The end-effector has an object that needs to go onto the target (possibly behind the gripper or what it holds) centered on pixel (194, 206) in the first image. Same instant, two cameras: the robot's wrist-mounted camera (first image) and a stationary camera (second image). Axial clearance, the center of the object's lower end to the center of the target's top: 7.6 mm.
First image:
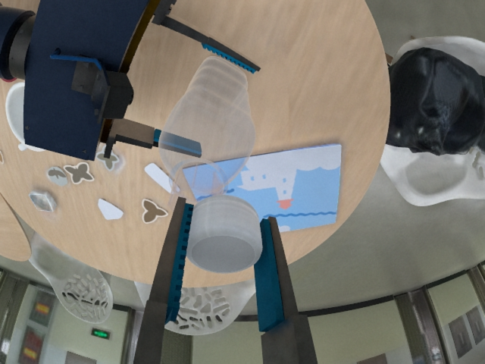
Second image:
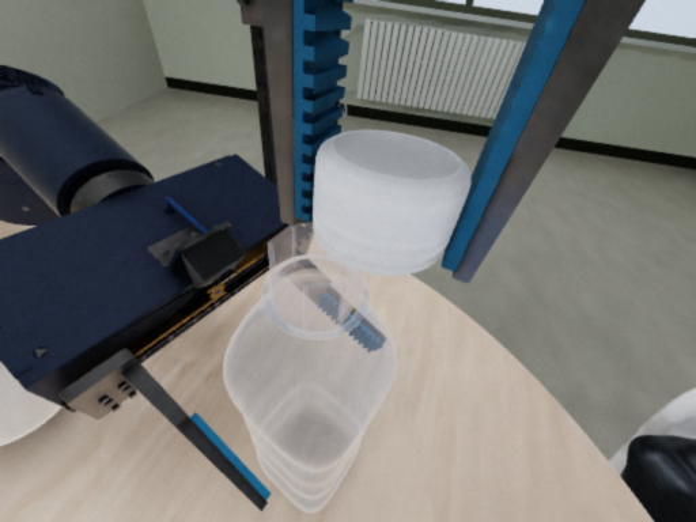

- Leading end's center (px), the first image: (223, 218)
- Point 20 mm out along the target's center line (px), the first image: (189, 239)
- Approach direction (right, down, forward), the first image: [-0.03, -0.66, 0.75]
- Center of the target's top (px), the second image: (317, 251)
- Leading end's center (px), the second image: (377, 237)
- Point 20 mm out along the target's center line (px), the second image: (320, 185)
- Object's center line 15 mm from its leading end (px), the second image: (389, 182)
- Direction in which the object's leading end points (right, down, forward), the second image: [-0.12, 0.77, 0.63]
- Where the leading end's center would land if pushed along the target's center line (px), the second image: (372, 258)
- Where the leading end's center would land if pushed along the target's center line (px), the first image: (224, 206)

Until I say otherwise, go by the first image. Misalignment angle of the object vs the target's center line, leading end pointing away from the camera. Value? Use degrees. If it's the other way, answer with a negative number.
5

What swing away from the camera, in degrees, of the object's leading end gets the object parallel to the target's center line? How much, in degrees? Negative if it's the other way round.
-5

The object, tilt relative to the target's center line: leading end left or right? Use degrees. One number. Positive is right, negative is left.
0

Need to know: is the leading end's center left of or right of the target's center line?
Right

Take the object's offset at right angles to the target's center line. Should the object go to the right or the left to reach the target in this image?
The left
